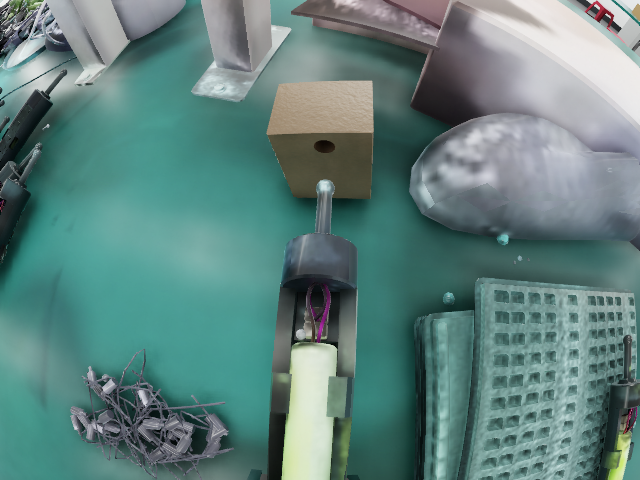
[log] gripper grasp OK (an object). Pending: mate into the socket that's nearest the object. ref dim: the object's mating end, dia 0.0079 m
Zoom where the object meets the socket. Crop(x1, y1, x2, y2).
crop(270, 120, 430, 280)
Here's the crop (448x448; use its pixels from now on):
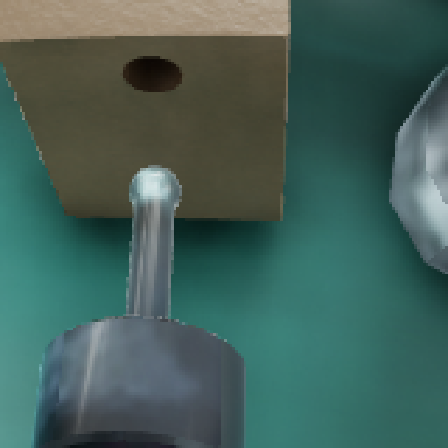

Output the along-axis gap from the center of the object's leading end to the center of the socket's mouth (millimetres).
15.2 mm

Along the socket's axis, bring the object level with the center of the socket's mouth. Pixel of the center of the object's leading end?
[163, 92]

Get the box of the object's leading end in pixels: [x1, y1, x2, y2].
[135, 159, 177, 185]

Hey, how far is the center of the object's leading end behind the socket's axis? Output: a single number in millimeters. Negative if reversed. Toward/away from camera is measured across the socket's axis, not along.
4.3

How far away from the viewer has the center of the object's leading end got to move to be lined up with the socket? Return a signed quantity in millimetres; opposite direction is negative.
-4.3

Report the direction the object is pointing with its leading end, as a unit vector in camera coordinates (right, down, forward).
[0.06, -0.87, 0.48]

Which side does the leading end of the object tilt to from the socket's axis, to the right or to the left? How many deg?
left, 1.1 deg

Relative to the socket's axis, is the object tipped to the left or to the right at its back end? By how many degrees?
right, 1.1 deg

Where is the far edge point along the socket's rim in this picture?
[151, 92]

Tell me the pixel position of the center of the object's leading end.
[156, 172]

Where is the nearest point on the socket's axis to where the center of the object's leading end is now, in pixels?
[144, 156]

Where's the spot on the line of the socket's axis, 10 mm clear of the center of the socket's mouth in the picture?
[147, 127]

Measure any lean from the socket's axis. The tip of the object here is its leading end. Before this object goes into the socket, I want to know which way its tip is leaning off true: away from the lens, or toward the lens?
Away from the lens
